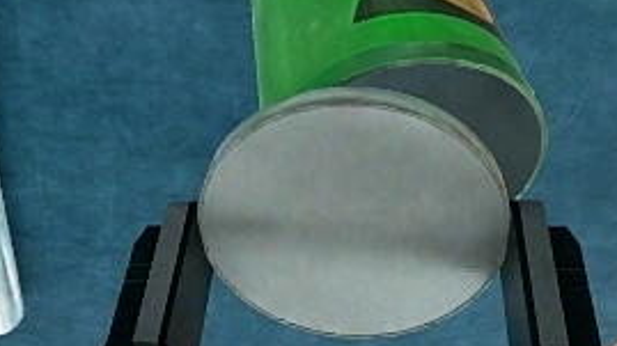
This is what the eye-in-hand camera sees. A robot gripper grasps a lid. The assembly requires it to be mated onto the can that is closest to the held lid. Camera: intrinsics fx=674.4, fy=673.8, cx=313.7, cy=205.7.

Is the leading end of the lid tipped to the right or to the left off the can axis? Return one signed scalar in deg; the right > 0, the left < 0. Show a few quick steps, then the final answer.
Leading end at (352, 218)
10 mm back along its center line: (350, 247)
If it were straight, that would be at (358, 253)
The difference has a component of 6.6 px to the left
At about 4.52 px/mm, that's 6.6 / 4.52 = 1.5 mm
Its rear end leans asin(1.5 / 10) = 9° that way, so its leading end points to the right
Final answer: 9

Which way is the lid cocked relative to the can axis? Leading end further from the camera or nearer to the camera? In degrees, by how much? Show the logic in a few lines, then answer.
If it were straight, the lid would be seen about 52° from end-on
It's seen about 40° from end-on
Its rear end leans 52 - 40 = 12° nearer to the camera, so its leading end points further from the camera
Final answer: Further, 12°
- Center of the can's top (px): (405, 173)
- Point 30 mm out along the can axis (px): (433, 278)
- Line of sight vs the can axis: 49°
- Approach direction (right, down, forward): [-0.11, -0.76, 0.64]
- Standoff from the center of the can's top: 9.3 mm
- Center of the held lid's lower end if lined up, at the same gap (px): (413, 203)
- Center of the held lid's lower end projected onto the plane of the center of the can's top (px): (346, 188)
